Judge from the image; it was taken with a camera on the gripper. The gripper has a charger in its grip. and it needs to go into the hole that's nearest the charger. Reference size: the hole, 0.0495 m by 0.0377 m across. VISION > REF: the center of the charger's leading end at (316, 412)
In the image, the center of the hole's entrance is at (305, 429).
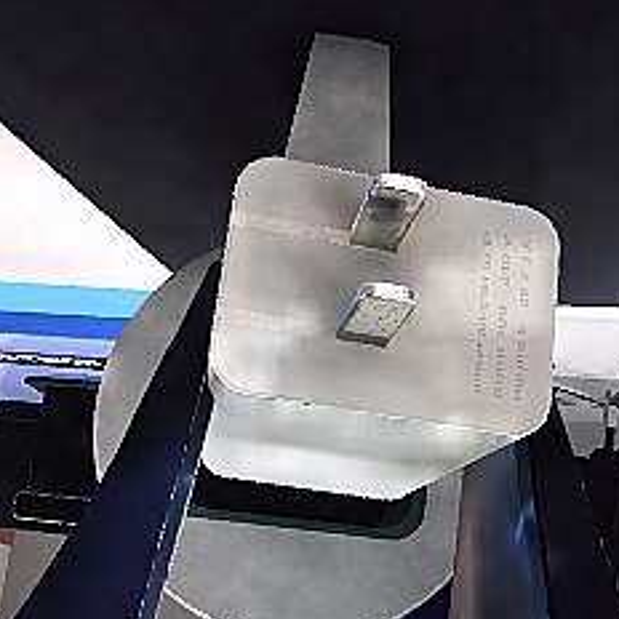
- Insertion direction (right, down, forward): [-0.12, 0.15, 0.98]
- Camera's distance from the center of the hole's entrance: 17.3 cm
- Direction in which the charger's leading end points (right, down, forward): [-0.17, 0.22, 0.96]
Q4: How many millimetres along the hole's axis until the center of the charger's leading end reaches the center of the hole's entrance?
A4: Unclear when looking along the axis: roughly 0 to 16 mm. A side view would help.
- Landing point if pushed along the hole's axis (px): (312, 418)
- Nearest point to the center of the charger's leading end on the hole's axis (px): (309, 423)
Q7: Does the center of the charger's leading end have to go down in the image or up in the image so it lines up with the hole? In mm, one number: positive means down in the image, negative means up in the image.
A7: +2.4
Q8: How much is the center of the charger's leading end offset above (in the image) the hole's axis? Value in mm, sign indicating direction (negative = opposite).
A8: +2.4
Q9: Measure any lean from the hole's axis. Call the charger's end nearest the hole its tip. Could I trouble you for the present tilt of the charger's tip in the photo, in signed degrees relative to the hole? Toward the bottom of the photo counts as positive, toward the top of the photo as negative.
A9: +4°
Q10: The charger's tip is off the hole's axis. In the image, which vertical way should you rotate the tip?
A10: Up
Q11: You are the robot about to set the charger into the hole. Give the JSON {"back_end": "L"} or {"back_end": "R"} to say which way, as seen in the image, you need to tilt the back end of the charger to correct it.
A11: {"back_end": "L"}
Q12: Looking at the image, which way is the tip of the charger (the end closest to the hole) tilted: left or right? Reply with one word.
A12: left
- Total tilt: 5 degrees
